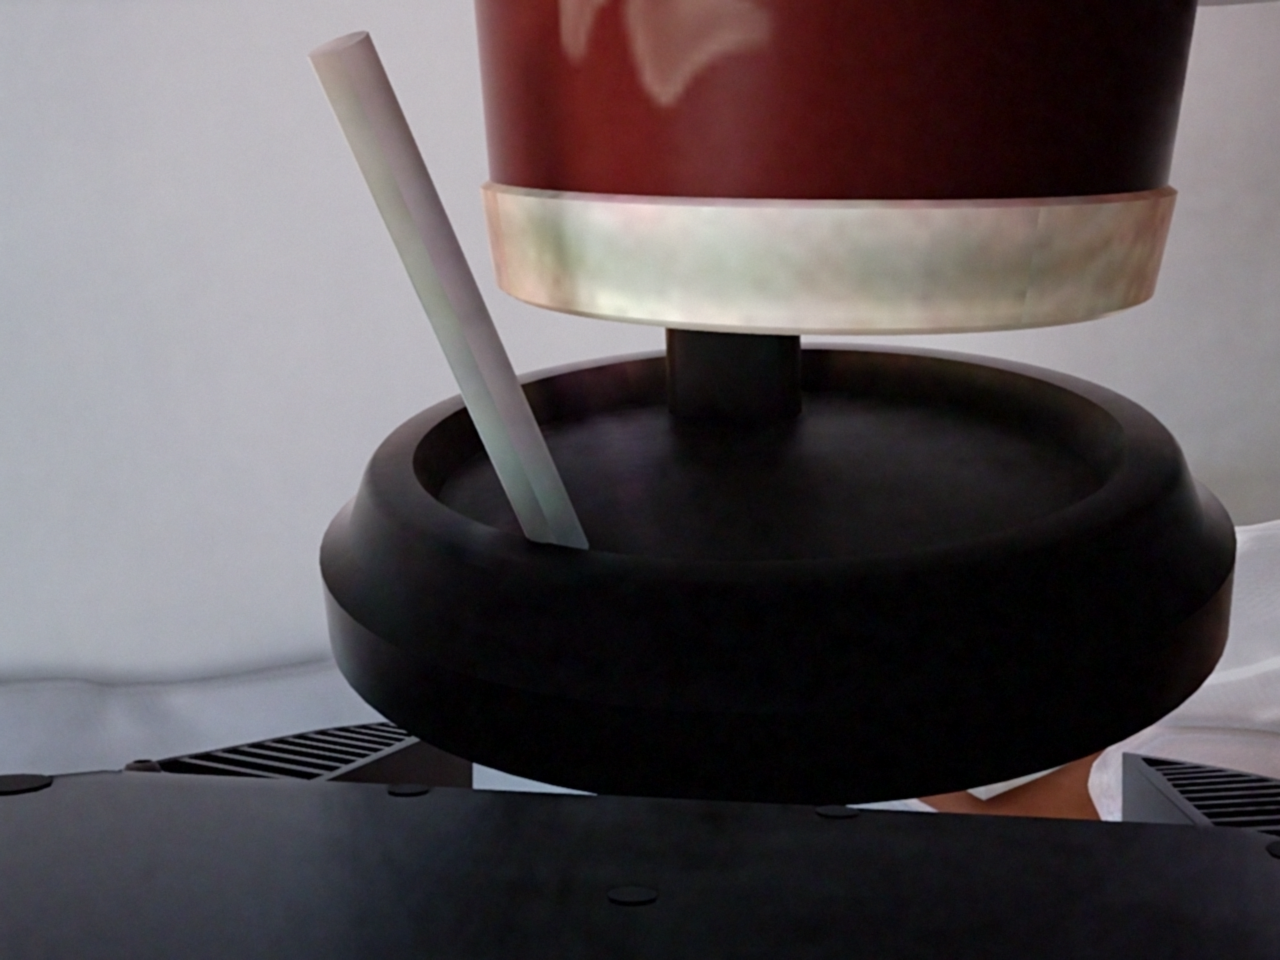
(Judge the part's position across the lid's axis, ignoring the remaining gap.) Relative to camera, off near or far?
Far

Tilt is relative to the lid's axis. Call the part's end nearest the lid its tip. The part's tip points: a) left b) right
a

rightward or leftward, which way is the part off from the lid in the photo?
rightward

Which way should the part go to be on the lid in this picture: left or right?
left

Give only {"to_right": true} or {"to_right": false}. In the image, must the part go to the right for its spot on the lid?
{"to_right": false}

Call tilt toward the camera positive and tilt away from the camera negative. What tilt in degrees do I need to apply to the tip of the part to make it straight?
-5°
